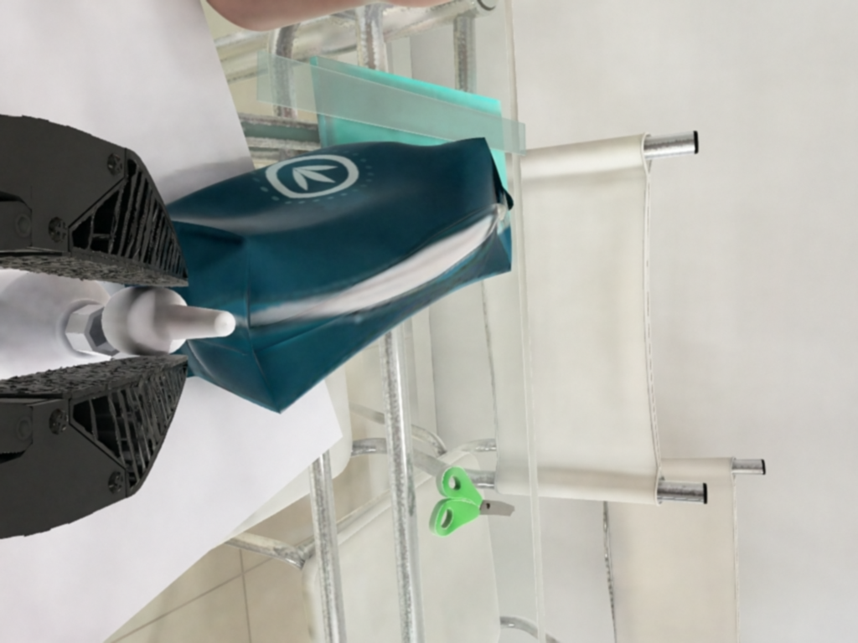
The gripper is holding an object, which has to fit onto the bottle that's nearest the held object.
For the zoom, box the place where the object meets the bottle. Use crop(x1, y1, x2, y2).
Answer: crop(40, 180, 260, 400)
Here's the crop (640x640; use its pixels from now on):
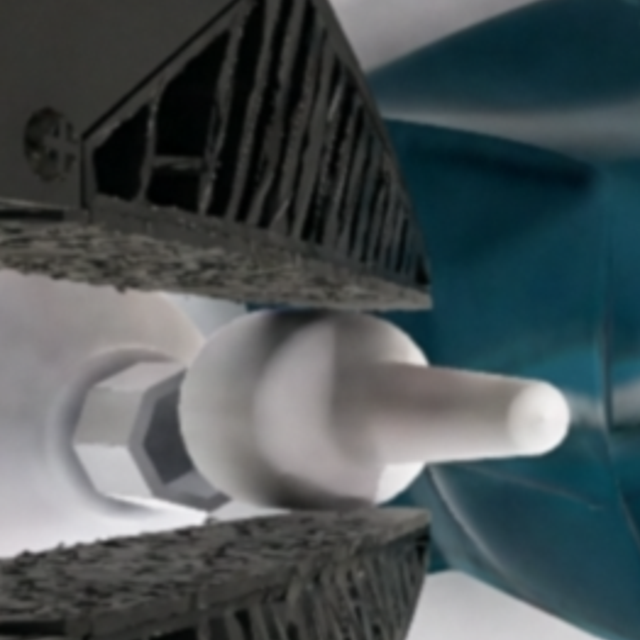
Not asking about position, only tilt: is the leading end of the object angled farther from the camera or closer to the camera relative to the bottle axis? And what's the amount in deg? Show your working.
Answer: If it were straight, the object would be seen about 29° from end-on
It's seen about 30° from end-on
Its tail end leans 30 - 29 = 1° farther from the camera, so its leading end points closer to the camera
Answer: Closer, 1 degree
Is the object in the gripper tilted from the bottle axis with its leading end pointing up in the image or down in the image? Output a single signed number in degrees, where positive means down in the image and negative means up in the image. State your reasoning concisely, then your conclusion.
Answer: Leading end at (272, 409)
30 mm back along its center line: (457, 414)
If it were straight, that would be at (453, 416)
The difference has a component of 2.2 px up in the image
At about 11.35 px/mm, that's 2.2 / 11.35 = 0.2 mm
Its tail end leans asin(0.2 / 30) = 0° that way
Answer: 0
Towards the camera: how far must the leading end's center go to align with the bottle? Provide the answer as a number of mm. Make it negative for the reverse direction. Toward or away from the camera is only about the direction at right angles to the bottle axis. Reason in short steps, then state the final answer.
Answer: Leading end at (272, 409), bottle at (202, 438)
Gap along the axis ≈ 7.6 mm
Pushed straight on, it lands at (231, 407)
Its miss has a component of 26.8 px farther from the camera
Scale that way ≈ 9.89 px/mm
Offset = 26.8 / 9.89 = 2.7 mm
Answer: 2.7
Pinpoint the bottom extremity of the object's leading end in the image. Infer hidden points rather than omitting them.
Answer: (266, 509)
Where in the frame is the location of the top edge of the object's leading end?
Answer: (278, 309)
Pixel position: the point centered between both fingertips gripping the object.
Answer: (385, 408)
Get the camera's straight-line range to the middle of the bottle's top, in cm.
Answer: 21.3 cm
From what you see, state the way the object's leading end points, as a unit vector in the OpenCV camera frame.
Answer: [-0.80, -0.02, 0.60]
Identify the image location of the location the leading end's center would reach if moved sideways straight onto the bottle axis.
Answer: (243, 441)
